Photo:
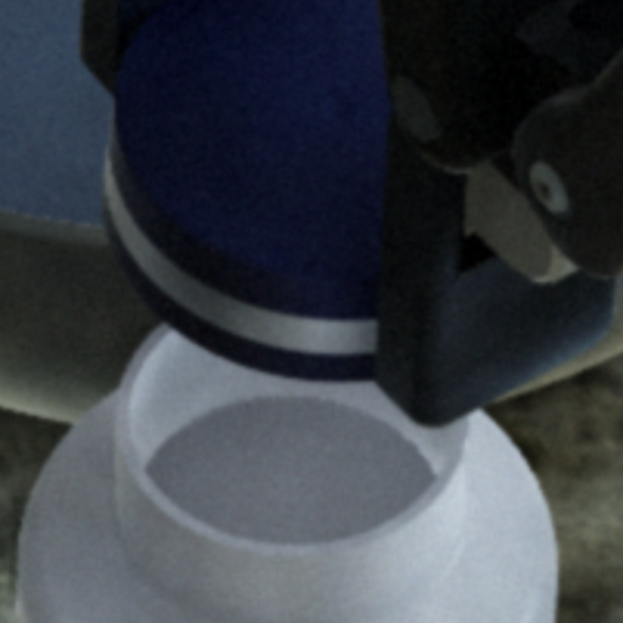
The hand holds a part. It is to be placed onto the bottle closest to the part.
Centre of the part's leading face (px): (329, 209)
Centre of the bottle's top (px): (292, 415)
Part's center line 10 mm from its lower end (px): (335, 134)
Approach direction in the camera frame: [-0.06, 0.59, 0.80]
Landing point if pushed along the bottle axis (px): (325, 341)
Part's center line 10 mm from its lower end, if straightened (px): (332, 134)
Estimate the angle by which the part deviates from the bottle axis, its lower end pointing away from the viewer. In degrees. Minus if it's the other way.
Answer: 0
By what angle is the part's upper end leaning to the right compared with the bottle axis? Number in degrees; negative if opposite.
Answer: +2
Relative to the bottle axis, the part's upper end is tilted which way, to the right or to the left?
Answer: Right
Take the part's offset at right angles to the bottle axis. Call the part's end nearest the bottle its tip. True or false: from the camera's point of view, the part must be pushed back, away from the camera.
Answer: False
